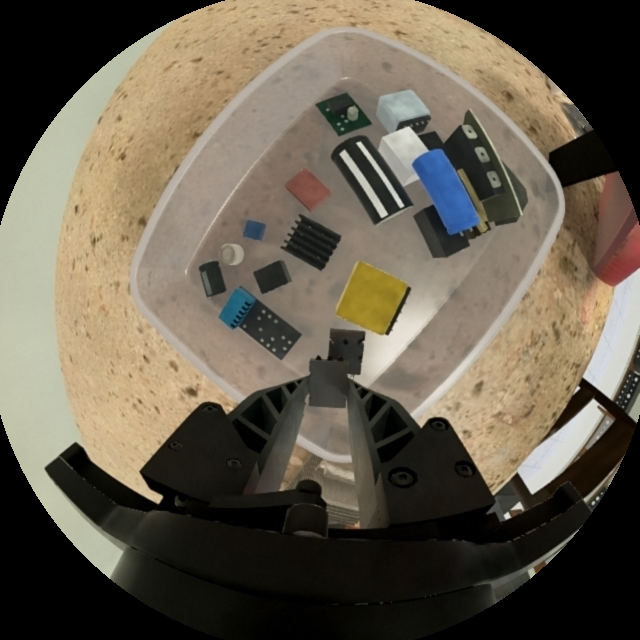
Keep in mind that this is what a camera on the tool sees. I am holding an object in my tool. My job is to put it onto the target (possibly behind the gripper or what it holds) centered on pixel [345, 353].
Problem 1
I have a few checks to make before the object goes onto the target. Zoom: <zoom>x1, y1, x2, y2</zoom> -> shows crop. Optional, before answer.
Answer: <zoom>260, 290, 400, 430</zoom>
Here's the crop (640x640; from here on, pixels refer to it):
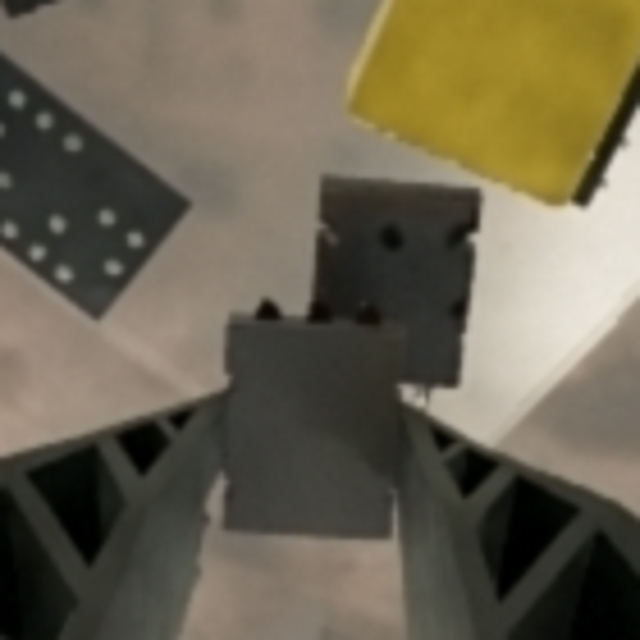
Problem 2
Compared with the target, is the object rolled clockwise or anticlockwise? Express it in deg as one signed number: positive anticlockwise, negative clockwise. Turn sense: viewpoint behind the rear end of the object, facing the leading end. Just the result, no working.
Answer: 2
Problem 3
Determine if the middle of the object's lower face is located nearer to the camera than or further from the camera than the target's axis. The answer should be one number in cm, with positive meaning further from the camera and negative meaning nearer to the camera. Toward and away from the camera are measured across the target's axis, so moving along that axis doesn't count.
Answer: 1.14
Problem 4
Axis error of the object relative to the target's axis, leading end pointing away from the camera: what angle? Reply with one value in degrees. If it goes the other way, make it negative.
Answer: 6
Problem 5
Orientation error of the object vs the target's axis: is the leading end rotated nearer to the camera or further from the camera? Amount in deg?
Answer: 6 deg further
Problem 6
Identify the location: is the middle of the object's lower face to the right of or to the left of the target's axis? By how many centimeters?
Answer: 0.81 cm left
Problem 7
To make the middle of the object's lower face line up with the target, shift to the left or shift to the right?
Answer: right
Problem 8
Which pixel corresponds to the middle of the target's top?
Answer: (392, 291)
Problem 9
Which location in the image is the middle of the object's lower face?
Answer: (313, 421)
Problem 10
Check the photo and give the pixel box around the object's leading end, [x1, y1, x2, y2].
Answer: [226, 311, 406, 522]
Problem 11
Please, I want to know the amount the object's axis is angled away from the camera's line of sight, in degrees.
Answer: 23
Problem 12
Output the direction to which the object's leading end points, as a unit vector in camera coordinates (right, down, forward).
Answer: [0.08, -0.13, 0.99]
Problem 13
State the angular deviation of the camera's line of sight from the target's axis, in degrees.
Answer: 22
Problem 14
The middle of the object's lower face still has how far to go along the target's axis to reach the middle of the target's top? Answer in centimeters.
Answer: 1.31 cm
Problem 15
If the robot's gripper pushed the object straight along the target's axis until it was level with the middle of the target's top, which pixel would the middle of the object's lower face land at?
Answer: (320, 371)
